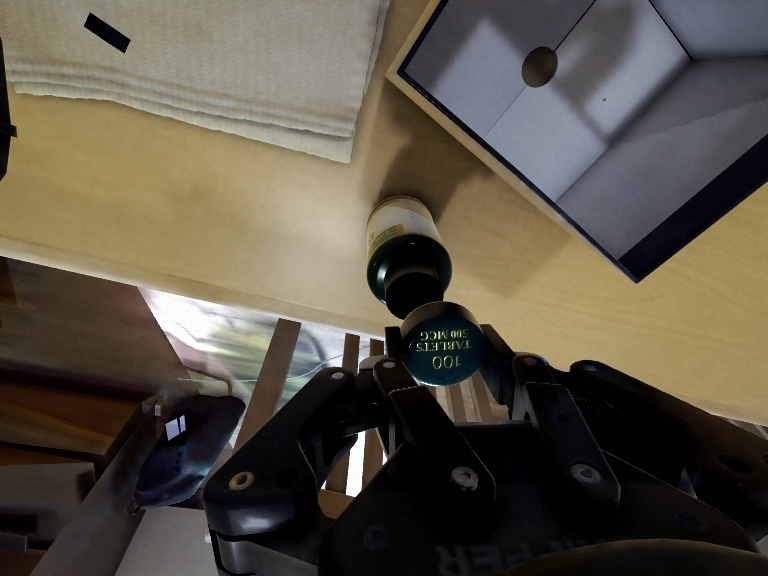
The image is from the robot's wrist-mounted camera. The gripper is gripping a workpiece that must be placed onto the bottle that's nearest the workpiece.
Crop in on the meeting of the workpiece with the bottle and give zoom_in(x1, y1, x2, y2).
zoom_in(360, 220, 510, 370)
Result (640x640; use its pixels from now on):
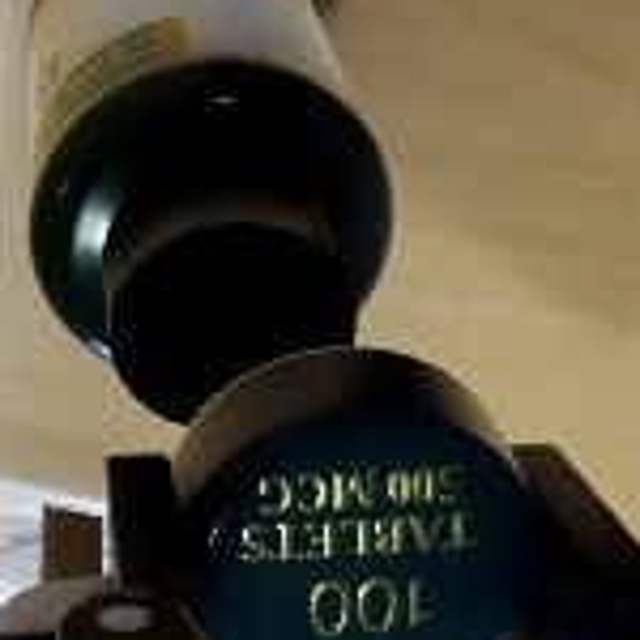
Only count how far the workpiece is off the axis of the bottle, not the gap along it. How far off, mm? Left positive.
-7.3 mm
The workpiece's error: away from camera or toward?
Away from the camera.
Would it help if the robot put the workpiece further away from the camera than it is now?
No
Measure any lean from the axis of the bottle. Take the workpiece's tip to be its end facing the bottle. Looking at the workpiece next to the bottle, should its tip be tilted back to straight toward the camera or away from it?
Its tip should be tilted back toward the camera.
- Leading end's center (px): (336, 492)
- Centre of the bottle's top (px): (233, 332)
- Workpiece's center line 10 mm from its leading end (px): (349, 546)
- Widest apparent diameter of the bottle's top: 250 px
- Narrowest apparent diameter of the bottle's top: 206 px
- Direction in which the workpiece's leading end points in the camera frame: [0.00, -0.46, 0.89]
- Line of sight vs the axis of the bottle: 34°
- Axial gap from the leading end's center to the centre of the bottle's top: 20.4 mm
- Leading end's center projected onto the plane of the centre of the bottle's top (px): (307, 388)
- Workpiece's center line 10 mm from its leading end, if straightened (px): (352, 551)
